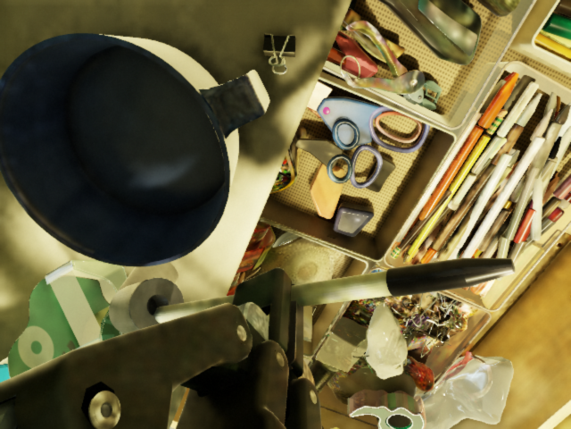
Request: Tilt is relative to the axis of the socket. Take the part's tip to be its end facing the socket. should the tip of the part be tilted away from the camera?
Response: yes

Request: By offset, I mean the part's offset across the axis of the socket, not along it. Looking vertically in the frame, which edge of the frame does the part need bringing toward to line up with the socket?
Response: The top edge
